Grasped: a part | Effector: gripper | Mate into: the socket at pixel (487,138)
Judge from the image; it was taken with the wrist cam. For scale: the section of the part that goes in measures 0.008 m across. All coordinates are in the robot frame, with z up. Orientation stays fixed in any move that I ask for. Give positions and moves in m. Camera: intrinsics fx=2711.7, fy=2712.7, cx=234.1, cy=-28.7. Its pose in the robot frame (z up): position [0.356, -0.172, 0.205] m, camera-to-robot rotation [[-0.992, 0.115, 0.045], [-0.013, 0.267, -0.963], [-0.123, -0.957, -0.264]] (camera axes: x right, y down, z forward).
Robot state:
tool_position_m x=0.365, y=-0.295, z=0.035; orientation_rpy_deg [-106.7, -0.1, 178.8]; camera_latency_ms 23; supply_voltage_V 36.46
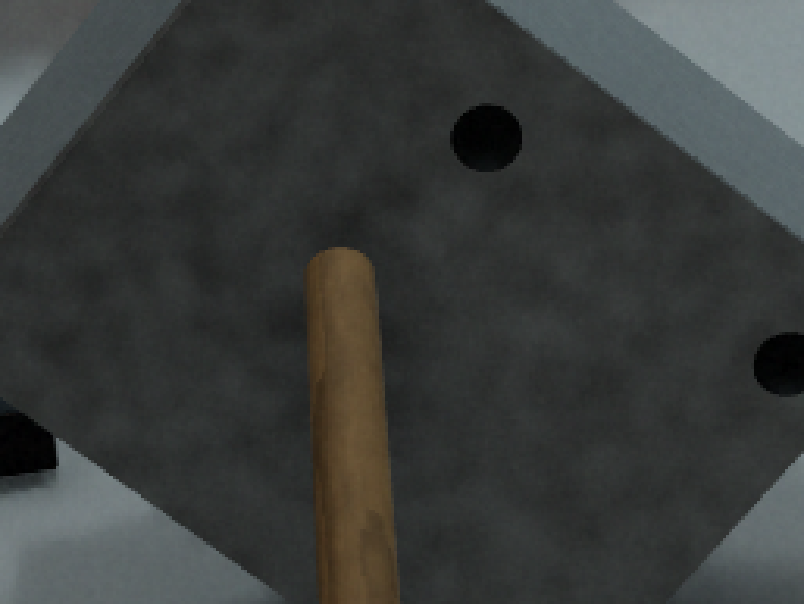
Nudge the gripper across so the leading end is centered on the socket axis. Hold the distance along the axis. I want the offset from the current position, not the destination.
x=-0.019, y=0.000, z=0.003
